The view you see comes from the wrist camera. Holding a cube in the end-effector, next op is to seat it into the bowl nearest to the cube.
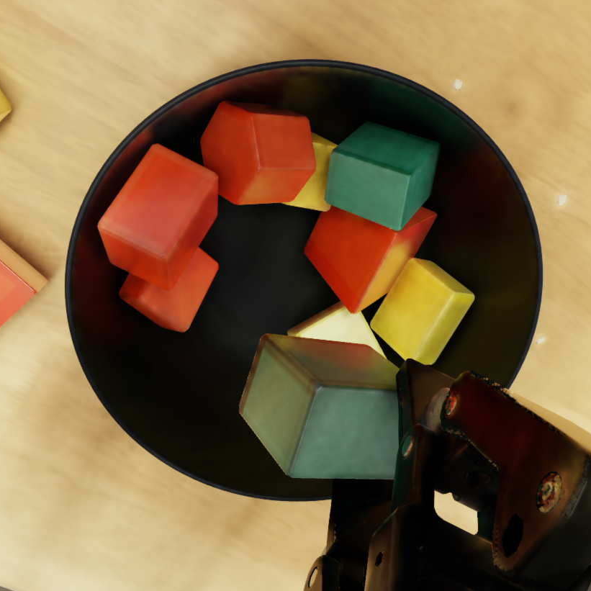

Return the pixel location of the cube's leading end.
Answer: (304, 375)
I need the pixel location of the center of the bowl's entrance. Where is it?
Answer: (309, 304)
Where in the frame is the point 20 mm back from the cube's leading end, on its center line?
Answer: (334, 406)
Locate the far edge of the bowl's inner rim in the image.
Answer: (333, 496)
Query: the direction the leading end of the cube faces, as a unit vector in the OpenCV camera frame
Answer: [-0.46, -0.28, 0.84]
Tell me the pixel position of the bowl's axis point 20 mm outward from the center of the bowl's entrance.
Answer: (313, 329)
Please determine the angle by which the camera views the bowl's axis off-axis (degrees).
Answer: 25
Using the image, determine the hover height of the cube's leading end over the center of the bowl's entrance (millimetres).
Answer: 29.9
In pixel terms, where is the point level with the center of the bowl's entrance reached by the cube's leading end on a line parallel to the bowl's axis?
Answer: (300, 333)
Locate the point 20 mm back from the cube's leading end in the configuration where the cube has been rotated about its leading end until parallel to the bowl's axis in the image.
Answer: (308, 410)
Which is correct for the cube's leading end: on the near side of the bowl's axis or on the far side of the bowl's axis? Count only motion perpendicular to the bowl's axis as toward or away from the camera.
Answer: Far side
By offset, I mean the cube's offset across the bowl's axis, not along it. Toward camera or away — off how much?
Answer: 11.0 mm away from the camera.
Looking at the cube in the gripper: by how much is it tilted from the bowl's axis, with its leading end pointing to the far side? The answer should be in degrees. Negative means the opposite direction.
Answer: -3
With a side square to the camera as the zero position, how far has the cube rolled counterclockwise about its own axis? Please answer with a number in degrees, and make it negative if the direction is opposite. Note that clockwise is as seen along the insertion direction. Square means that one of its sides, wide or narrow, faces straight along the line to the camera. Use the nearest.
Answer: 33
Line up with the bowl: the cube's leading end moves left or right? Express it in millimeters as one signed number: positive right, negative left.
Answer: 4.7
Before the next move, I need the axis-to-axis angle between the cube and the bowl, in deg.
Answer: 23
